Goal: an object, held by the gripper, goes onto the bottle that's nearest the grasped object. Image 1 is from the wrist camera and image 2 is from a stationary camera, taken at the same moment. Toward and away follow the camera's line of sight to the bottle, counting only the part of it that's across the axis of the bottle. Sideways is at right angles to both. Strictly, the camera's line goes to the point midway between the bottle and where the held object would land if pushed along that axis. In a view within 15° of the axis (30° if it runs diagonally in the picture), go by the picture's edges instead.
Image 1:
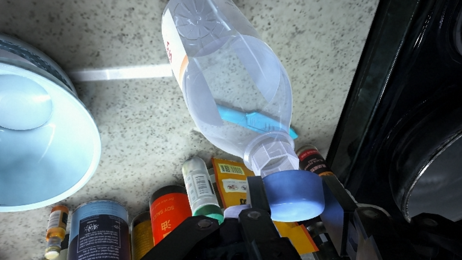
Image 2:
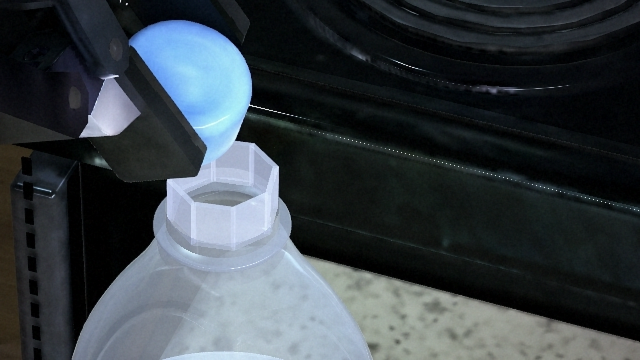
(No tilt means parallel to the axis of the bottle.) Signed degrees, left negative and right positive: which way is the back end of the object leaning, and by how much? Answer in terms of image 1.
-20.3°
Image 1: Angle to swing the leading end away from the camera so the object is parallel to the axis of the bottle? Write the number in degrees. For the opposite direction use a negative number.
11.2
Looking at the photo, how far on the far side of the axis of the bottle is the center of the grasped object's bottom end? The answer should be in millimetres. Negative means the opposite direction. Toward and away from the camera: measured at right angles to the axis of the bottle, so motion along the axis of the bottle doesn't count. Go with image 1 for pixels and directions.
-11.4
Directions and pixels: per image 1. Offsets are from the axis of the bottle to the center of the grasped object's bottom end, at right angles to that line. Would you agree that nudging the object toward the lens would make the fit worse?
Yes
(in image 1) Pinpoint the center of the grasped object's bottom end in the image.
(289, 183)
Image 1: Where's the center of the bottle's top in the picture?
(278, 170)
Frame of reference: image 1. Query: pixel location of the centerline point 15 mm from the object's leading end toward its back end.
(292, 212)
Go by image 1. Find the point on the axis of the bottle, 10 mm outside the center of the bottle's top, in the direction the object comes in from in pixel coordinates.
(285, 183)
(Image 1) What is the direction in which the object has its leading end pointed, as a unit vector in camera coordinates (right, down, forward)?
[-0.01, -0.84, 0.55]
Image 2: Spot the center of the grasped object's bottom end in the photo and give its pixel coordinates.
(172, 108)
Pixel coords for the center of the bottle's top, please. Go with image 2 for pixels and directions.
(223, 173)
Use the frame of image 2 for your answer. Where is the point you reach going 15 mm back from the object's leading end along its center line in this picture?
(186, 74)
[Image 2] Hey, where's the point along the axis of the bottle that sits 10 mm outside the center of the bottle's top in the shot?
(223, 141)
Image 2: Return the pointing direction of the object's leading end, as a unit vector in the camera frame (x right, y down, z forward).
[-0.26, 0.49, 0.83]
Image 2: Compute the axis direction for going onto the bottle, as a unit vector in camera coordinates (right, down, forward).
[-0.02, 0.76, 0.65]
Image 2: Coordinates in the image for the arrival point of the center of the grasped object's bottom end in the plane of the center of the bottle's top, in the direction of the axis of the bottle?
(173, 173)
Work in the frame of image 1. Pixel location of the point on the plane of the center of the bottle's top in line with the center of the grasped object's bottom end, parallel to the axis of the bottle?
(275, 157)
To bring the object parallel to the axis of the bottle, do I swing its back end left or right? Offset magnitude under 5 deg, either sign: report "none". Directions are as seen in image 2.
left
